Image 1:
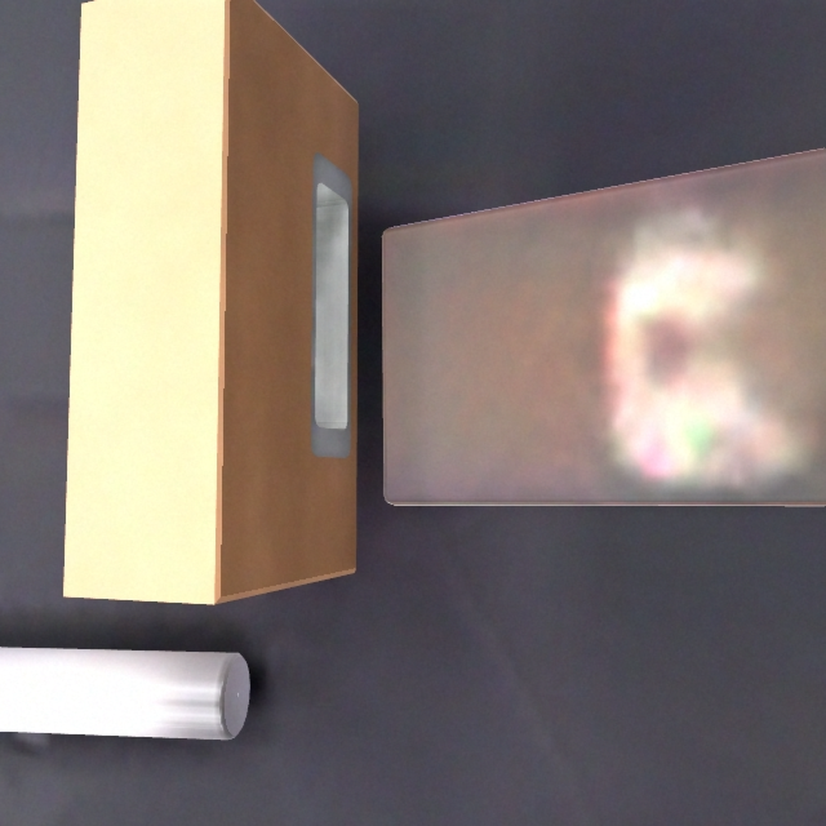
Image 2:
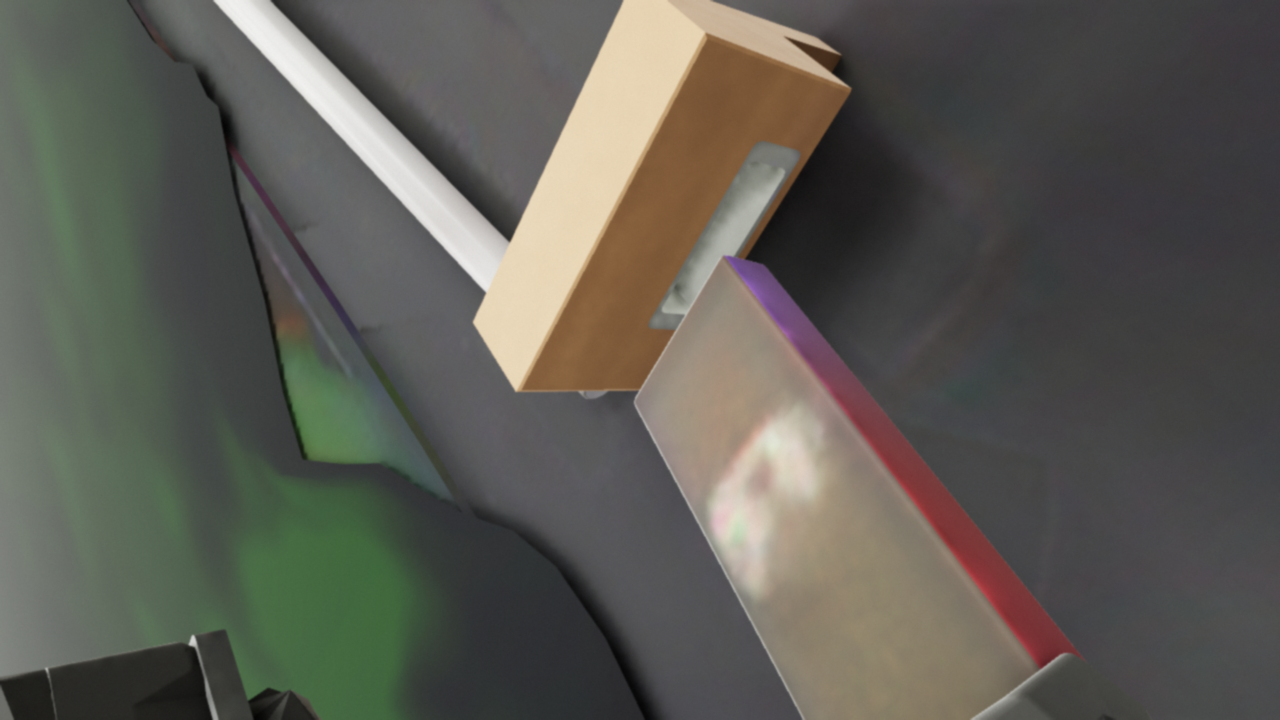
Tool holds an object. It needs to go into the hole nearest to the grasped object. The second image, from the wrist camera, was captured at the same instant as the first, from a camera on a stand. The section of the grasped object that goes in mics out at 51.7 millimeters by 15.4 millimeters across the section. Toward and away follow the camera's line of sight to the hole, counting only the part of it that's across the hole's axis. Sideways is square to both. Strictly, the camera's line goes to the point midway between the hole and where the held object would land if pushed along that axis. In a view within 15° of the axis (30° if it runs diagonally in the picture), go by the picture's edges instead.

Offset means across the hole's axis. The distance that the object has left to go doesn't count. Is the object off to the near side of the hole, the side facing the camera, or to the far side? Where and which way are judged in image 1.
near
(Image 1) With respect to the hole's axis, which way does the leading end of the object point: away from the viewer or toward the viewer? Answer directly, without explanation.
away
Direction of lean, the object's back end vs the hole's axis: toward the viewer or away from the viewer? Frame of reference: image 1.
toward
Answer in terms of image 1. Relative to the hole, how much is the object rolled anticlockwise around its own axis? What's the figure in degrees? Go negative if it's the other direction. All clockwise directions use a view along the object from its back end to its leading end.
0
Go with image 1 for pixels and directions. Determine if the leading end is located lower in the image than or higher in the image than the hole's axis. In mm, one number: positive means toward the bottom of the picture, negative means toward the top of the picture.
12.9
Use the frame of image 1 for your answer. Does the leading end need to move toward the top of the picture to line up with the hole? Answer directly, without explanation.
yes
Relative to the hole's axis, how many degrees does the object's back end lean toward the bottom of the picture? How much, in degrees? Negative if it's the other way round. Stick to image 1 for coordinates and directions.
-2
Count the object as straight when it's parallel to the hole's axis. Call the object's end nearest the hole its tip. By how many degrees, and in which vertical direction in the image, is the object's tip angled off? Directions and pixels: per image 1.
2° down
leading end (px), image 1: [399, 368]
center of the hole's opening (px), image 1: [332, 308]
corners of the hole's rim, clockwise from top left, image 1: [317, 179], [348, 202], [347, 430], [314, 426]
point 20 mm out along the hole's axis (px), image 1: [418, 302]
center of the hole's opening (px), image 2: [721, 243]
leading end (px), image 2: [695, 333]
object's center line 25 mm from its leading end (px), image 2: [735, 395]
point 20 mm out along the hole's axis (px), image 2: [761, 285]
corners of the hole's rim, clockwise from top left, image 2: [750, 160], [787, 169], [697, 315], [659, 312]
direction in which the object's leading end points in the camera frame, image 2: [-0.36, -0.64, 0.68]
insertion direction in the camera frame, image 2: [-0.50, -0.66, 0.56]
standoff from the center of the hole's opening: 22.1 mm
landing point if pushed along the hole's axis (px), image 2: [653, 283]
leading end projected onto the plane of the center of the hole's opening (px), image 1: [296, 373]
